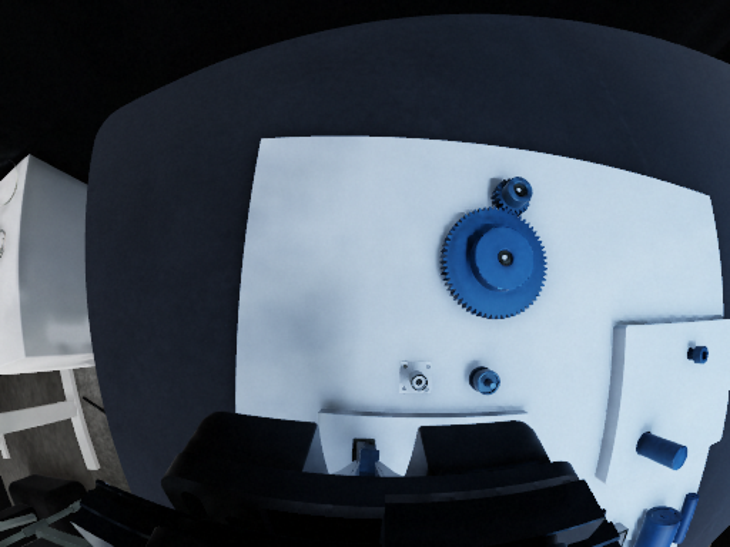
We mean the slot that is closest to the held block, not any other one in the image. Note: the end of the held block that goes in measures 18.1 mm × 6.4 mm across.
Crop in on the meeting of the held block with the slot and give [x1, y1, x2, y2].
[300, 370, 450, 520]
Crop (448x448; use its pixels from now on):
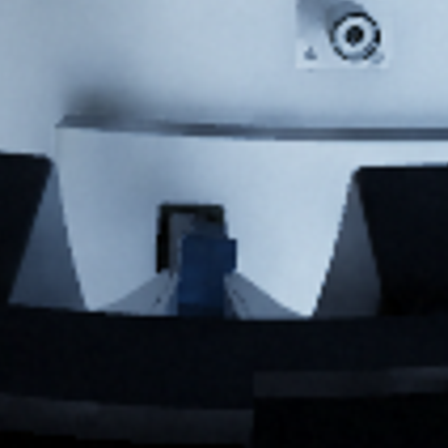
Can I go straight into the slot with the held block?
Not yet. Twist the held block 5.6° counterclockwise, as seen from its tail end. Move the held block 2.4 mm left. Then slide it straight in.
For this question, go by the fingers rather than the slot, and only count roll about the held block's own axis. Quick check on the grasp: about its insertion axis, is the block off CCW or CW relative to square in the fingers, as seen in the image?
CW
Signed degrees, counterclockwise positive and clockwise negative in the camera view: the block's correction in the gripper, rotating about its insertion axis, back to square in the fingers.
6.8°
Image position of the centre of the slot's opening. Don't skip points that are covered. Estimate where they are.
(188, 262)
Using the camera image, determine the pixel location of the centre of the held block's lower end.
(201, 266)
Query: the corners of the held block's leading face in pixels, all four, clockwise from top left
(191, 219), (227, 223), (211, 311), (176, 306)
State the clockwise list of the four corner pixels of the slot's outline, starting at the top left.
(170, 212), (212, 215), (206, 309), (165, 307)
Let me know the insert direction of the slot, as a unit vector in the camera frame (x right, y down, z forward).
[0.04, 0.14, 0.99]
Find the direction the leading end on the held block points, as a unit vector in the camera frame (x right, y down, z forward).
[0.02, 0.14, 0.99]
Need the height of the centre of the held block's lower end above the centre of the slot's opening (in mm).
1.0 mm
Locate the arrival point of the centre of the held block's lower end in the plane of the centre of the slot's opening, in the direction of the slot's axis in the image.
(201, 264)
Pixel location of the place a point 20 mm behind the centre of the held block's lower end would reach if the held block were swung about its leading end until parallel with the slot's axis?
(197, 315)
